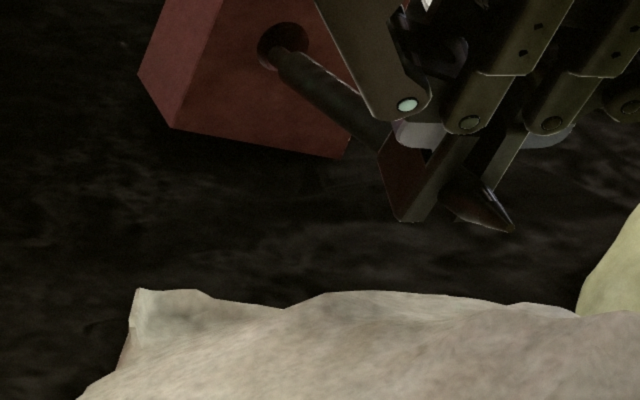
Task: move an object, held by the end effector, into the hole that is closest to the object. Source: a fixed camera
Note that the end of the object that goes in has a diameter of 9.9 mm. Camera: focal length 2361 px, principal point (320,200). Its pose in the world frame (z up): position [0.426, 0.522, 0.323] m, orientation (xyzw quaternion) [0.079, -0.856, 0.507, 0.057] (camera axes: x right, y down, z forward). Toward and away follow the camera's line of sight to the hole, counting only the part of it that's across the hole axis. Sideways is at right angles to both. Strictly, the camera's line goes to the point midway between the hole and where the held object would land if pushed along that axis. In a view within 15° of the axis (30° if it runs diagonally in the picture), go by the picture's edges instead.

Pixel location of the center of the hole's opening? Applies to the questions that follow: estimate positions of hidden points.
(282,46)
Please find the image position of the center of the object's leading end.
(277,56)
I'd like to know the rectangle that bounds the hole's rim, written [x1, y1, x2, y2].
[256, 21, 308, 71]
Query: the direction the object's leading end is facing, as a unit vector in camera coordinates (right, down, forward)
[-0.38, -0.32, 0.87]
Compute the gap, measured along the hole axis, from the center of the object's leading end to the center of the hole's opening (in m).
0.0060
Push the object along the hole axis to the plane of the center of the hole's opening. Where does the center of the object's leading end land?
(270,46)
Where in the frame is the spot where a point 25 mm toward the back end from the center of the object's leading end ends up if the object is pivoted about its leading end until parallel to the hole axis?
(308,98)
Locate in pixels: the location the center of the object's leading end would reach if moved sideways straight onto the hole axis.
(290,56)
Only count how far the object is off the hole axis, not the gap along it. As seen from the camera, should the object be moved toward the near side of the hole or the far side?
far
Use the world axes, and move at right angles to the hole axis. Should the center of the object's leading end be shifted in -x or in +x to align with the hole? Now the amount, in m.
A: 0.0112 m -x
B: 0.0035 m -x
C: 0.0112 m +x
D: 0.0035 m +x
B
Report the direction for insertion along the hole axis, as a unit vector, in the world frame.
[0.43, -0.90, 0.00]
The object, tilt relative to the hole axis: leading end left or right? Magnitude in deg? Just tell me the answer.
8 deg left
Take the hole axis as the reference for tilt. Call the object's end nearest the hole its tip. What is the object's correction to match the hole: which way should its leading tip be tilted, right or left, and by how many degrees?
Right, 8 degrees
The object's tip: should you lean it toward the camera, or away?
toward
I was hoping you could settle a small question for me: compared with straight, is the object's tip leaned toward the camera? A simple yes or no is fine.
No
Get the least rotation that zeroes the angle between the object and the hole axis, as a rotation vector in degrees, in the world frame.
[-11, -5, 0]
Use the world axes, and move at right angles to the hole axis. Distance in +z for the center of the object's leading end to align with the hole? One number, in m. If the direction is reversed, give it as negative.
-0.0001
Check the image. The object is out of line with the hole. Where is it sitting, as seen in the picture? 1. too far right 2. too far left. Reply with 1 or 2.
2
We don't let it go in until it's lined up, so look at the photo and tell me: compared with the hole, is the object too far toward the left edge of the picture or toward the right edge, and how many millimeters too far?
Toward the left edge, 2.8 mm
